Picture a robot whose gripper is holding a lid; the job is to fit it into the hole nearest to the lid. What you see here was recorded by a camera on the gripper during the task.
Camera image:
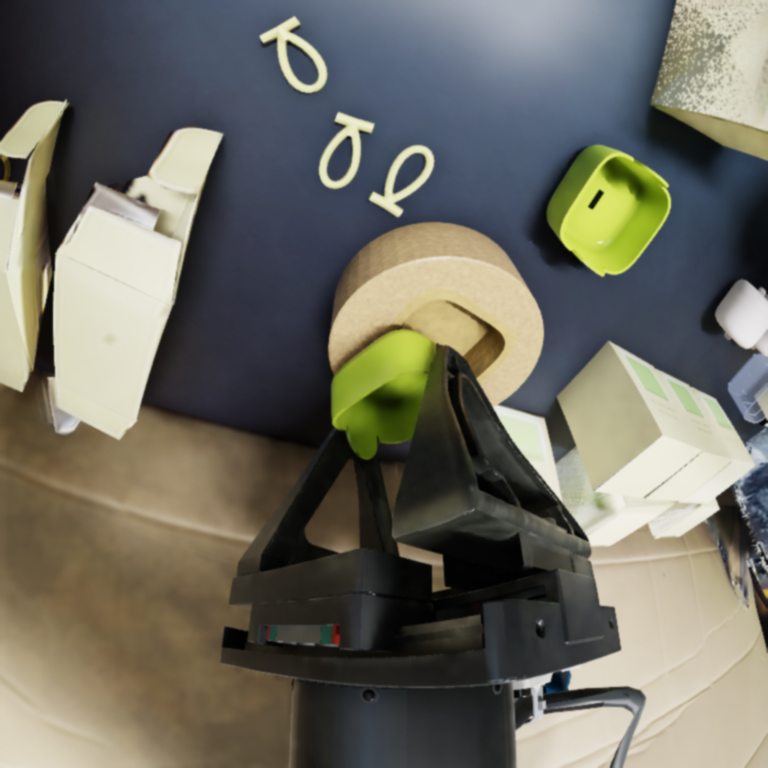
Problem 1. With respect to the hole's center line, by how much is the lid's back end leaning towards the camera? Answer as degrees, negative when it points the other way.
-12
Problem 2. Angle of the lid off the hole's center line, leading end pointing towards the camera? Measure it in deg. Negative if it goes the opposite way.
12
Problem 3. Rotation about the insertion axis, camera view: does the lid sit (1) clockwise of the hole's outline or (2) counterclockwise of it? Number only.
1
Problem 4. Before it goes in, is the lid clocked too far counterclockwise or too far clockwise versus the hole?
clockwise
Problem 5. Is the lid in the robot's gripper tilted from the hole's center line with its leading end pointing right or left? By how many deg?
left, 5°
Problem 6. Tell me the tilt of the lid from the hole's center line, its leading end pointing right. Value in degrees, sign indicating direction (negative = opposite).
-5
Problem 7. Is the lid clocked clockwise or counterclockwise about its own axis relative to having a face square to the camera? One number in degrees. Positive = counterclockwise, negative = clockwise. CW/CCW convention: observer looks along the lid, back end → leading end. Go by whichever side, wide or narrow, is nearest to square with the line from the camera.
36
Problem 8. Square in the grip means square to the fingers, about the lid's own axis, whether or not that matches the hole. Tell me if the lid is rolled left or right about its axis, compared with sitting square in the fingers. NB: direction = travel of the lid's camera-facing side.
right
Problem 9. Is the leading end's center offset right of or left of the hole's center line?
left
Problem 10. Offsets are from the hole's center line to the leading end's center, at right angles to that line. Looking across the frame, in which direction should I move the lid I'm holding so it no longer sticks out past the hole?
To the right.
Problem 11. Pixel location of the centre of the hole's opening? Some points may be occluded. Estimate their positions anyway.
[439, 356]
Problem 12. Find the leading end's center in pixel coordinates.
[393, 366]
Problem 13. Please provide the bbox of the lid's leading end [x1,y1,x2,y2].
[335, 326, 449, 397]
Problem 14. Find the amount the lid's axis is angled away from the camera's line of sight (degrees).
55°
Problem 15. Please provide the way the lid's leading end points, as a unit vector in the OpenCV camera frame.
[-0.15, -0.82, 0.55]
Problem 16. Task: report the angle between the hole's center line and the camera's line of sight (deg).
42°
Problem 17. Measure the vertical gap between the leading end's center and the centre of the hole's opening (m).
0.004 m
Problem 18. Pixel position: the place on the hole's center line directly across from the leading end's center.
[440, 362]
